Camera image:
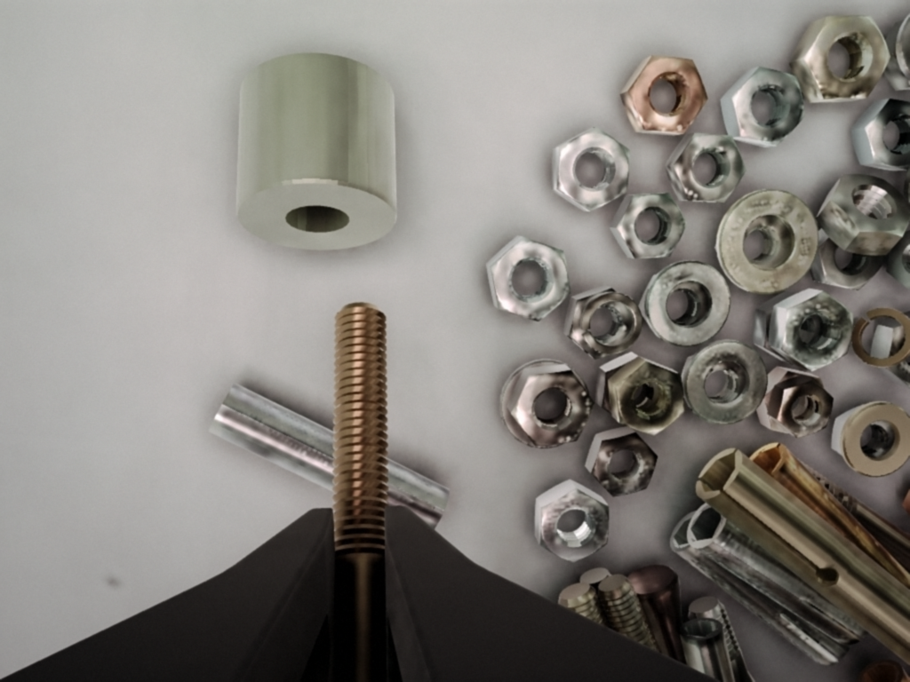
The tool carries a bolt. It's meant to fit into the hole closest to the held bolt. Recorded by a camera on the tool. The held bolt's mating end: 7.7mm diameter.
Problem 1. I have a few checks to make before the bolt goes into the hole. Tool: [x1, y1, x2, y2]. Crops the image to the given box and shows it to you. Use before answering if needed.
[170, 90, 550, 470]
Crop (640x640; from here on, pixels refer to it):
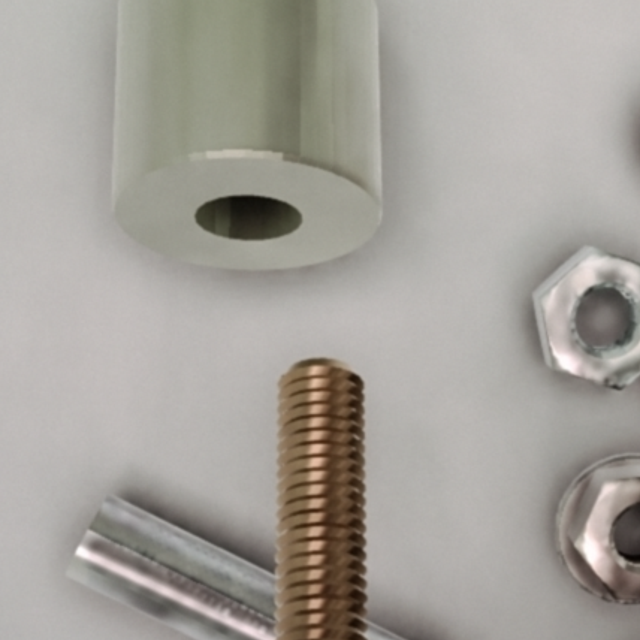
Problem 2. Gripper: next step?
Swing the bolt's rear end 9 degrees to the far side, pivoting on its leading end. Shift the bolt 6.6 mm left and 3.3 mm to the far side. Then push it straight in.
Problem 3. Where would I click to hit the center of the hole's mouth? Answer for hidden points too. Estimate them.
(248, 218)
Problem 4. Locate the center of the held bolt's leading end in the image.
(321, 374)
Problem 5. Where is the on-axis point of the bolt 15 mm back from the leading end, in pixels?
(321, 530)
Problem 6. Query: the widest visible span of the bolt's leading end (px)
87 px
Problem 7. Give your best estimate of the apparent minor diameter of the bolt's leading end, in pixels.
40 px
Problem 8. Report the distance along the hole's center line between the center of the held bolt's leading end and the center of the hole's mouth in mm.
16.7 mm
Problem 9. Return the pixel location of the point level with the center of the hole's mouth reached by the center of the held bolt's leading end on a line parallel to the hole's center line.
(319, 204)
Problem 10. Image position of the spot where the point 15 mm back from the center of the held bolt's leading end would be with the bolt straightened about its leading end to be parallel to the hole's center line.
(322, 537)
